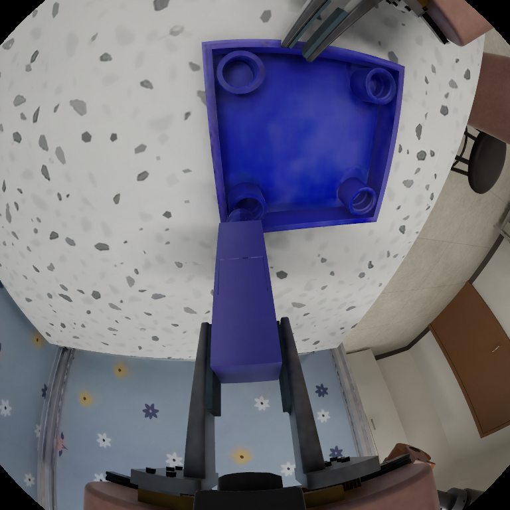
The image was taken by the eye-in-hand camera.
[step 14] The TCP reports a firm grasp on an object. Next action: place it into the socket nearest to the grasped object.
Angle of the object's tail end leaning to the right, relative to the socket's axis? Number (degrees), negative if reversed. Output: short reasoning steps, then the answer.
Leading end at (241, 218)
50 mm back along its center line: (242, 261)
If it were straight, that would be at (248, 258)
The difference has a component of 6.7 px to the left
At about 1.52 px/mm, that's 6.7 / 1.52 = 4.4 mm
Its tail end leans asin(4.4 / 50) = 5° that way, so its leading end points to the right
Answer: -5
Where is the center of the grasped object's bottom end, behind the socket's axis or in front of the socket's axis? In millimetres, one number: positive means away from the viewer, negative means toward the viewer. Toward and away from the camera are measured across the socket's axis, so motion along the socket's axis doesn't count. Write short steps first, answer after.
Leading end at (241, 218), socket at (248, 210)
Gap along the axis ≈ 7.6 mm
Pushed straight in, it lands at (240, 214)
Its miss has a component of 1.4 px away from the viewer
Scale that way ≈ 1.0 px/mm
Offset = 1.4 / 1.0 = 1.4 mm
Answer: 1.4
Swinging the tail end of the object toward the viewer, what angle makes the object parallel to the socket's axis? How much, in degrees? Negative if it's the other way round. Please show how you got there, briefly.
Leading end at (241, 218)
50 mm back along its center line: (242, 261)
If it were straight, that would be at (248, 258)
The difference has a component of 1.8 px away from the viewer
At about 1.13 px/mm, that's 1.8 / 1.13 = 1.6 mm
Its tail end leans asin(1.6 / 50) = 2° that way, so its leading end points toward the viewer
Answer: 2
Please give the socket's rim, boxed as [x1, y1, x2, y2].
[233, 197, 262, 223]
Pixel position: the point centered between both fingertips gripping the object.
(246, 332)
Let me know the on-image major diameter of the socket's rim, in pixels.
29 px
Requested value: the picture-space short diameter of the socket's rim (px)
25 px
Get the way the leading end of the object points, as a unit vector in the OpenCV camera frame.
[-0.07, -0.68, 0.73]
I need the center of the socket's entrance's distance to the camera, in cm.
19.5 cm
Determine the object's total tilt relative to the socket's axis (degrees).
5°
